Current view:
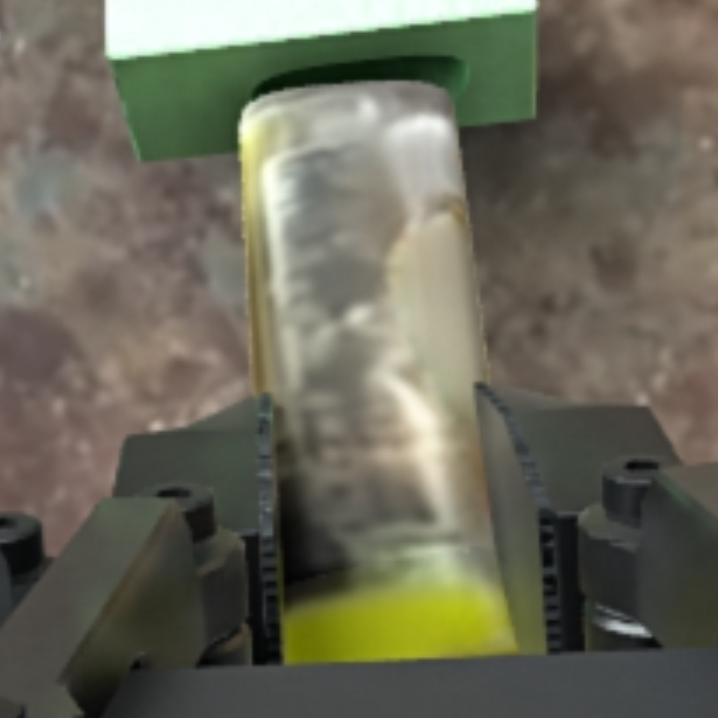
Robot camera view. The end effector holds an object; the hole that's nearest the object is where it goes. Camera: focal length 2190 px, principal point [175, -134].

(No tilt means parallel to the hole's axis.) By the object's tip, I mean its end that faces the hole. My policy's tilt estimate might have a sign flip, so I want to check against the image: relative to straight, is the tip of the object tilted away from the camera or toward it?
The tip is tilted away from the camera.
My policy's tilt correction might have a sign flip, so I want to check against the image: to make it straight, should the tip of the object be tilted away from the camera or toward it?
The tip should be tilted toward the camera.
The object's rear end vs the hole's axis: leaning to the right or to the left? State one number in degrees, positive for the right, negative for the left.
-0.5
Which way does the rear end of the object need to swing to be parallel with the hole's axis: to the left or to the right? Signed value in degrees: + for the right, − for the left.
0.5
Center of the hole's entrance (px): [359, 90]
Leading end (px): [343, 108]
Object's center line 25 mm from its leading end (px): [363, 295]
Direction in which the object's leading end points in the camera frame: [-0.03, -0.72, 0.69]
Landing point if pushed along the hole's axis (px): [341, 89]
